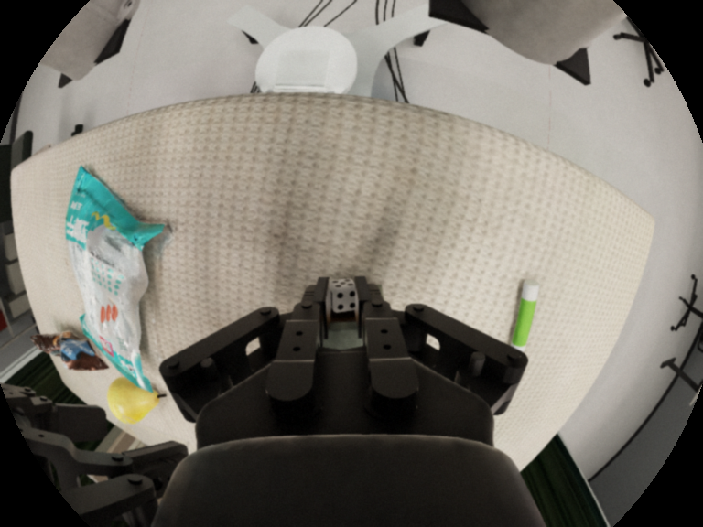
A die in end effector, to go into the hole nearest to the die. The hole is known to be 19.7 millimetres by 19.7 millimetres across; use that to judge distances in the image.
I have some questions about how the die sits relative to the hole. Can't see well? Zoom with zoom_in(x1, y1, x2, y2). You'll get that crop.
zoom_in(310, 240, 410, 340)
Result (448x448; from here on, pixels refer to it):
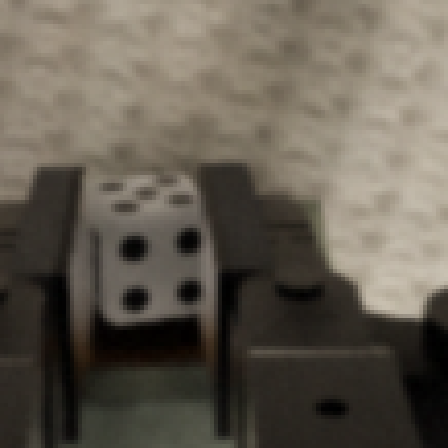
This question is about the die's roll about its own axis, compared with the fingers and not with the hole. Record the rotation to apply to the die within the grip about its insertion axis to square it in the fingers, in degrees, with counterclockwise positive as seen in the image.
-14°
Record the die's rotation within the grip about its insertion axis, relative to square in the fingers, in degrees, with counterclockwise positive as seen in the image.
+14°
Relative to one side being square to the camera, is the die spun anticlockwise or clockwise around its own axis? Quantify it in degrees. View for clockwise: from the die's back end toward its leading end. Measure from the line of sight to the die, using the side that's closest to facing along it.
14 degrees anticlockwise
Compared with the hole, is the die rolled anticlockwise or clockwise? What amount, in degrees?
18 degrees anticlockwise
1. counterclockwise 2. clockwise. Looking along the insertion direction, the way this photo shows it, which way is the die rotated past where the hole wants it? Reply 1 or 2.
1
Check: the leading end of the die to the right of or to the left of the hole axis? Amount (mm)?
0.5 mm right
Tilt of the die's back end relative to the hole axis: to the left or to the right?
right
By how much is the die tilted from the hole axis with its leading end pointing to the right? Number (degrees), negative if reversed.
-4
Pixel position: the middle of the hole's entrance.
[148, 325]
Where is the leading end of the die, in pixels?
[149, 298]
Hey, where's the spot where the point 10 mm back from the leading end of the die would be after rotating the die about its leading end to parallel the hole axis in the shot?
[142, 233]
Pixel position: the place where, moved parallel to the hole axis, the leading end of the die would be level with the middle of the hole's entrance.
[151, 324]
